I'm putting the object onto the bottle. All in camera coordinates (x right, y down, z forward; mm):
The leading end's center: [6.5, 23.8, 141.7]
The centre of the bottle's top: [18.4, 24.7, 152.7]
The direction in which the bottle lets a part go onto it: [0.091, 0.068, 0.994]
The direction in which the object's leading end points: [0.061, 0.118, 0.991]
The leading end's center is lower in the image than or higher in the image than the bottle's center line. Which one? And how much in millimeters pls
0 mm

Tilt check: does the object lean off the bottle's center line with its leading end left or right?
Left

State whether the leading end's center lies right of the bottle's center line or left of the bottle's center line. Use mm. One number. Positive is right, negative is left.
-11

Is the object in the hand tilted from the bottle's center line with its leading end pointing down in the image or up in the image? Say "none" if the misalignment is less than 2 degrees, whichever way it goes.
Down
